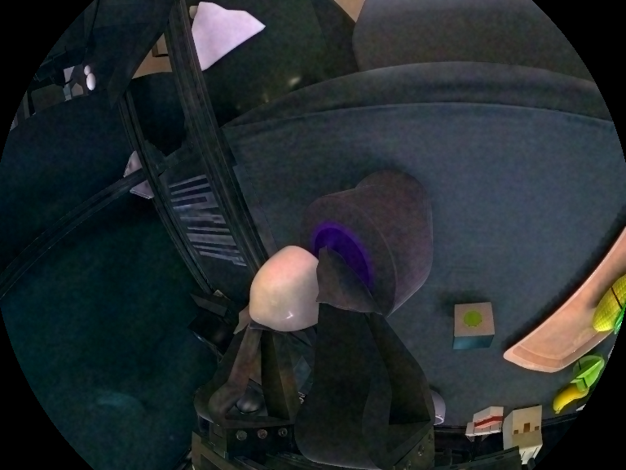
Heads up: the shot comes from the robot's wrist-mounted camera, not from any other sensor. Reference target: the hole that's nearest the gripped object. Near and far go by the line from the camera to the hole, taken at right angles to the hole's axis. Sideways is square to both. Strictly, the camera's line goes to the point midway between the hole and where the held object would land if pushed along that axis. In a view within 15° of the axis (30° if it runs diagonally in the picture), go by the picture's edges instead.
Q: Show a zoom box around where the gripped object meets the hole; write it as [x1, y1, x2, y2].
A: [190, 160, 390, 360]
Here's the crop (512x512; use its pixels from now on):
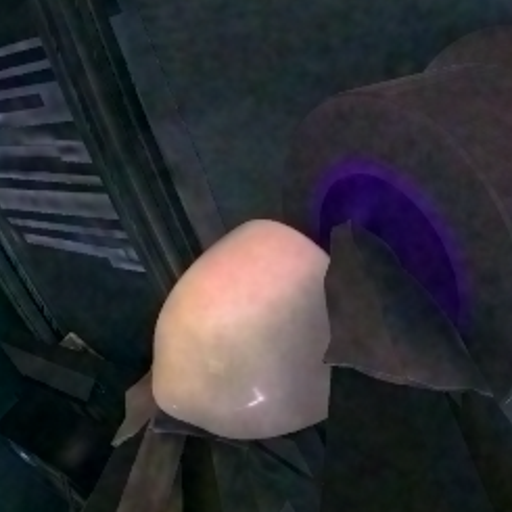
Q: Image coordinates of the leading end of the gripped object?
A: (297, 312)
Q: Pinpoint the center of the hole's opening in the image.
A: (381, 270)
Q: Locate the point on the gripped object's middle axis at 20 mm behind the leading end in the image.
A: (214, 365)
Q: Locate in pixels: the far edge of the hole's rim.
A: (336, 293)
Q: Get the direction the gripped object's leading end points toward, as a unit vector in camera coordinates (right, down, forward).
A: [0.69, -0.34, 0.64]
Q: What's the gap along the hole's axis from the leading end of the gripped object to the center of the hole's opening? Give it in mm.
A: 18 mm
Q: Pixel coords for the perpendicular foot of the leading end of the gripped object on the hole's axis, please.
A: (306, 307)
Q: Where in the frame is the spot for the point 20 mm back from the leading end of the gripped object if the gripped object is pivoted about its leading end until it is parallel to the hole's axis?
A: (203, 357)
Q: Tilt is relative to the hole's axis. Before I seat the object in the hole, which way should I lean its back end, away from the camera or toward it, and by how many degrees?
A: Away from the camera, by 7 degrees.
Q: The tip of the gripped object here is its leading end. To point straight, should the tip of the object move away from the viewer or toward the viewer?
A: toward
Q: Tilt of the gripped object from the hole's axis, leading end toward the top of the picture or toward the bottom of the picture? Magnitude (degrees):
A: 6 degrees up
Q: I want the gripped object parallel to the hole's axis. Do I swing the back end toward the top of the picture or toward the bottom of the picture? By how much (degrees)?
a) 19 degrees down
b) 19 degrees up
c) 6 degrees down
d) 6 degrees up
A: d
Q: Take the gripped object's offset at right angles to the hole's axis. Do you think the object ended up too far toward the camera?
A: No
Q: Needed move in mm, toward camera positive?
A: 5 mm
